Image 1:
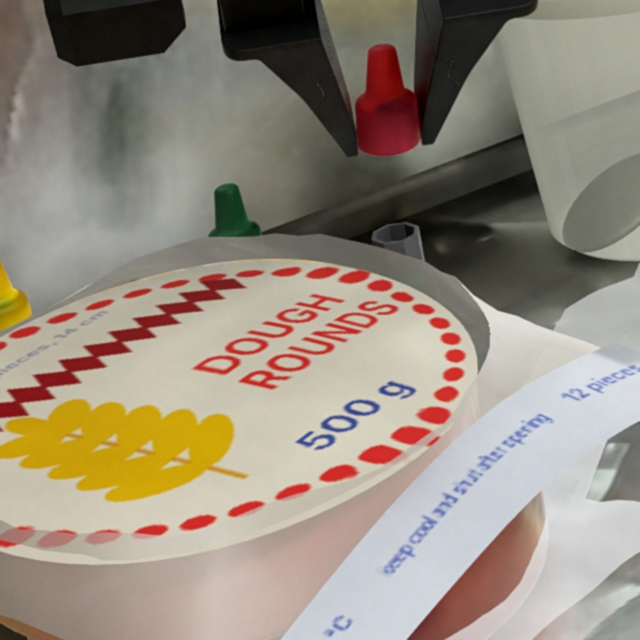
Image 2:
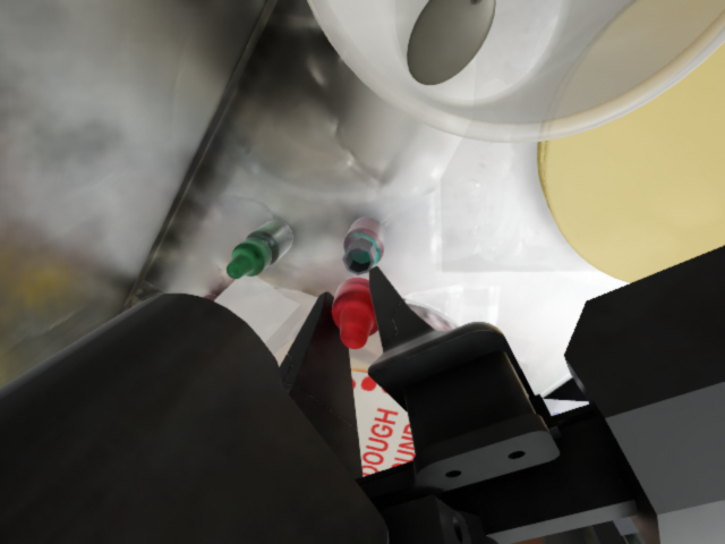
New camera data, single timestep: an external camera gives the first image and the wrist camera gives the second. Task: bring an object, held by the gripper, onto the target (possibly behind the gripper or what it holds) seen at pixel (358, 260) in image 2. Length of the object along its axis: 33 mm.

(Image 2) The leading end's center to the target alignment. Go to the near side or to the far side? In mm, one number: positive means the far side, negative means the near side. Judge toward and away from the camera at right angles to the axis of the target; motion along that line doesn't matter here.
-2.1

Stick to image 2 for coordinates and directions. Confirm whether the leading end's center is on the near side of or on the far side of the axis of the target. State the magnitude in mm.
far side, 2.1 mm

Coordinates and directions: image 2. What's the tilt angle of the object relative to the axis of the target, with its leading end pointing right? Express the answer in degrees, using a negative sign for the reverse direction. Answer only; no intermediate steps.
-2.3

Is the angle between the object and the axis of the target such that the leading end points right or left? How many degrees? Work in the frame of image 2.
left, 2.3°

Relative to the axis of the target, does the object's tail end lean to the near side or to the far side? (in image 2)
near side

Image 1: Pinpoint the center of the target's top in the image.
[395, 233]

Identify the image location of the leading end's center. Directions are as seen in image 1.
[389, 144]

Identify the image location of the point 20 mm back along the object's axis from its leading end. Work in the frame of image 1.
[382, 87]

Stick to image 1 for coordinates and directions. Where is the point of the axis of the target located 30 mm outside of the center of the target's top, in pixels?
[380, 152]

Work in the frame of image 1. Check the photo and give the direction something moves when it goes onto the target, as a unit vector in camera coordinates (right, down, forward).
[0.18, 0.87, 0.45]

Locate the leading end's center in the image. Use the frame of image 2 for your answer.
[360, 298]

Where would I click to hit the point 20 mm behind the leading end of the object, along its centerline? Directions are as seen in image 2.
[354, 321]

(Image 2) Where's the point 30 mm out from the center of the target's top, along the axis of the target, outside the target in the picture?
[347, 283]

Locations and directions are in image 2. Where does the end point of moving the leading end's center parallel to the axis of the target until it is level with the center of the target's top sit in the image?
[370, 269]

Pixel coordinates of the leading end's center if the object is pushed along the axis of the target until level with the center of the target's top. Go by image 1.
[406, 239]

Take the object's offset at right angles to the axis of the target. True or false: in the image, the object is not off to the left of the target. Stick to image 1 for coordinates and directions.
True
